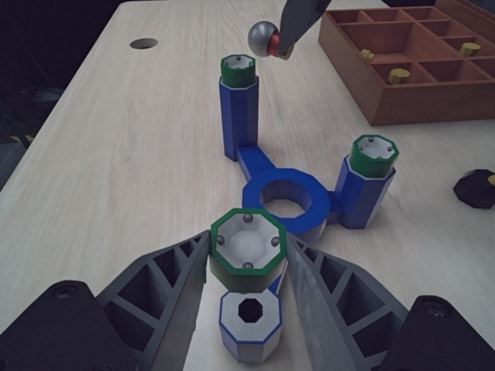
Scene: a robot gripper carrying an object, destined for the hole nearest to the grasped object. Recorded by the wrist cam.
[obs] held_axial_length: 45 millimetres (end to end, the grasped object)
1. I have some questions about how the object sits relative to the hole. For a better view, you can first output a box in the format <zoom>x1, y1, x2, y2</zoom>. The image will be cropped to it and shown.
<zoom>180, 230, 300, 350</zoom>
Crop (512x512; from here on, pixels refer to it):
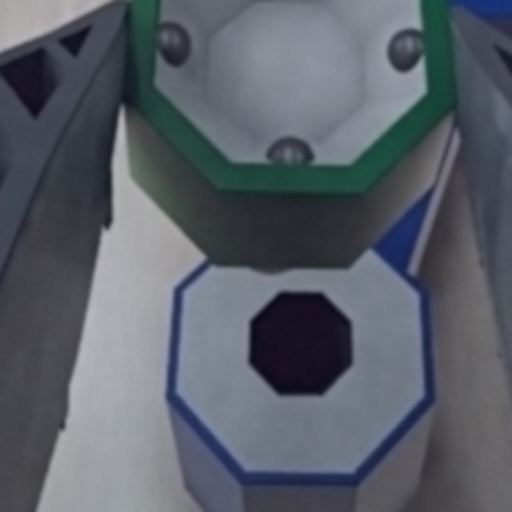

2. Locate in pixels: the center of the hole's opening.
(300, 342)

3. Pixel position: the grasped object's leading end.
(271, 235)

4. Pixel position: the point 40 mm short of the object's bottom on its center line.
(288, 64)

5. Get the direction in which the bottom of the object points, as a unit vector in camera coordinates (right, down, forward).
[-0.05, 0.65, 0.76]

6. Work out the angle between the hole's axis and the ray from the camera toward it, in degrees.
21 degrees

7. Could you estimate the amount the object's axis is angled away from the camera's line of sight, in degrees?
23 degrees

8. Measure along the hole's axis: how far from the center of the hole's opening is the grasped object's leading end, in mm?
33 mm

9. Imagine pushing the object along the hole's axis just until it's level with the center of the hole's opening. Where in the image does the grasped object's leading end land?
(275, 344)

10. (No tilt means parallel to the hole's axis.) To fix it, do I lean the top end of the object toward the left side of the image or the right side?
Left side

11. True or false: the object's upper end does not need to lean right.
true

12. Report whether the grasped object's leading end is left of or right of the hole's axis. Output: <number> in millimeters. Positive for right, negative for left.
-3

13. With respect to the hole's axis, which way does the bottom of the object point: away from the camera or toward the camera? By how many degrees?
away, 3 degrees

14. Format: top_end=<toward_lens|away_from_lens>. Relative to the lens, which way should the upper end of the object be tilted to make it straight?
top_end=away_from_lens

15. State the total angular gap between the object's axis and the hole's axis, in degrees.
4 degrees
